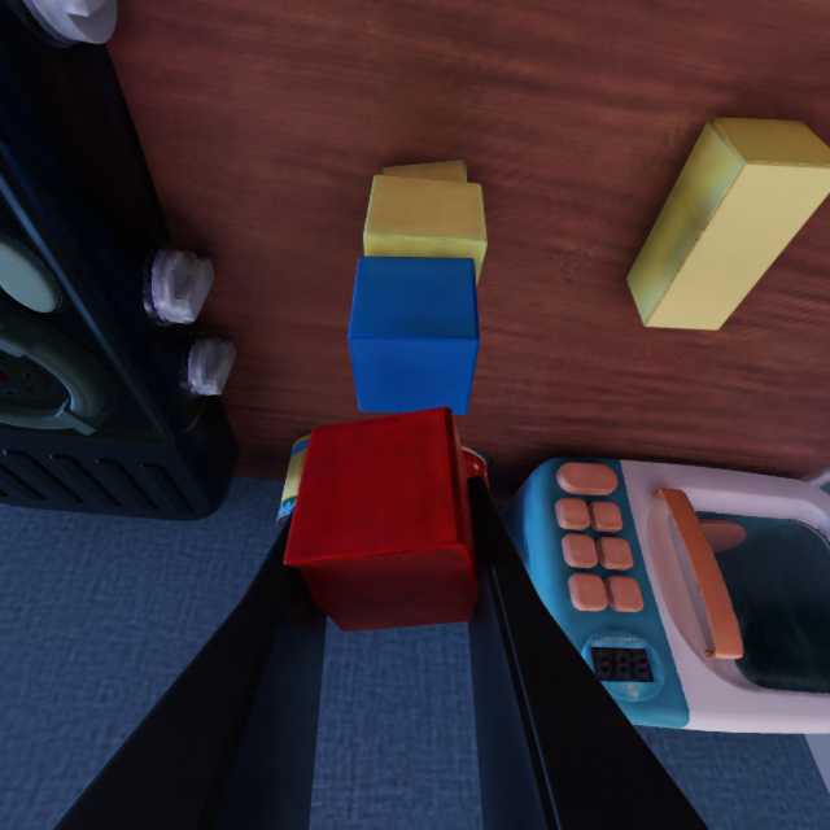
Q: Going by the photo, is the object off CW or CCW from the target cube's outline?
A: It's off 13° CCW.

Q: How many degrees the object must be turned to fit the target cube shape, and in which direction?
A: 13° clockwise

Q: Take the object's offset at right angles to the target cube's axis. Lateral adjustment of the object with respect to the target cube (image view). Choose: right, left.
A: Right

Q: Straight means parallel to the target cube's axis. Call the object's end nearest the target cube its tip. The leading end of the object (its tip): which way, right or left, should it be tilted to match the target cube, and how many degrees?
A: Right, 2°

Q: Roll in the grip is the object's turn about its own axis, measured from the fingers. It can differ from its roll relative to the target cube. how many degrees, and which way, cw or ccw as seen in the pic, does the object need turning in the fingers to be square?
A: 13° cw

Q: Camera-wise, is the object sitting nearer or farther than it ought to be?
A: farther

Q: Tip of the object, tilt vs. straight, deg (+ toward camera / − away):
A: -10°
